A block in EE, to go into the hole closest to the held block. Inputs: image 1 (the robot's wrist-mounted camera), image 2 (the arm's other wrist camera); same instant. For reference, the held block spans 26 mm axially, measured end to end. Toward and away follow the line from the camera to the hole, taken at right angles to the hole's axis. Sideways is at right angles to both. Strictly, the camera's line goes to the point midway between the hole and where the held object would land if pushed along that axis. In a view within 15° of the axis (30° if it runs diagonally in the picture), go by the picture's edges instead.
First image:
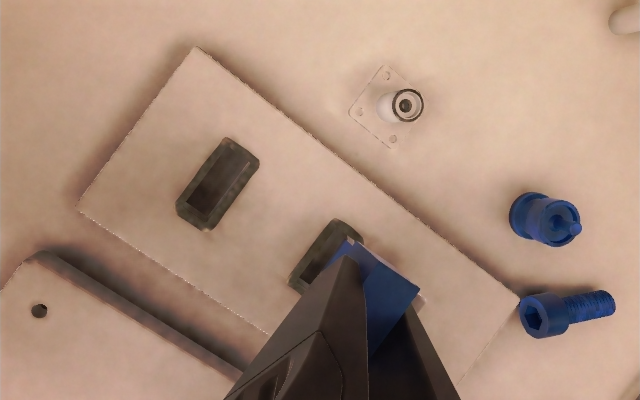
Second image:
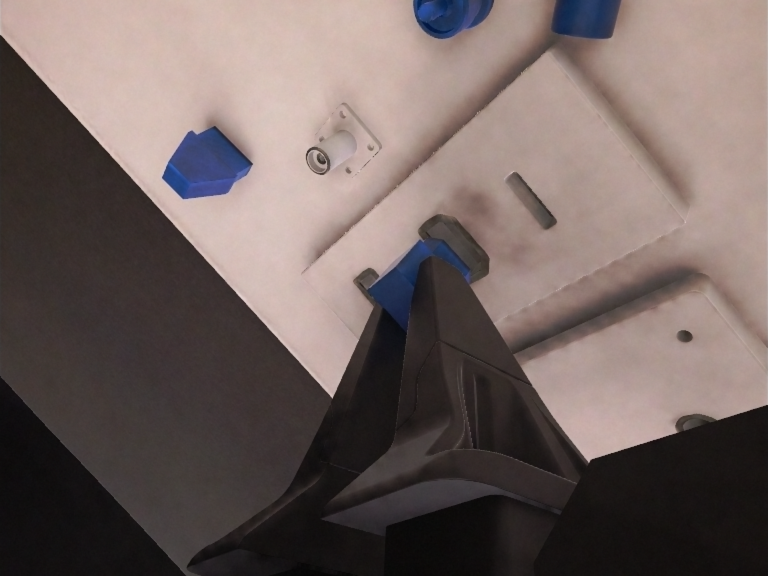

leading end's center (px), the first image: [337, 275]
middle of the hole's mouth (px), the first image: [330, 264]
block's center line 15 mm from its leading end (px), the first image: [355, 296]
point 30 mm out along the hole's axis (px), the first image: [357, 300]
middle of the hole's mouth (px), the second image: [456, 248]
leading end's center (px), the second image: [446, 262]
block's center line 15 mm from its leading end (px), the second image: [425, 289]
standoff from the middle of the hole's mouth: 8.3 mm
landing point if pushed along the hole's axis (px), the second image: [458, 248]
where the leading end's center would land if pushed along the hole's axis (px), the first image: [331, 266]
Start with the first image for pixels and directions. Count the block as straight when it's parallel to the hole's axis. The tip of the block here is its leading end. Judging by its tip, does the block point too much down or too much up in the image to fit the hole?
up
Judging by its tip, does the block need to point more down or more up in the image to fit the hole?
down
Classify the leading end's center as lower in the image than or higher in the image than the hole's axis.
lower
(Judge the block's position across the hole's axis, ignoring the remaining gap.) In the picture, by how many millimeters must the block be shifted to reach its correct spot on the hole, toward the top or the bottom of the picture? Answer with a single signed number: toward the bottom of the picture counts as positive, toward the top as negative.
-0.6 mm
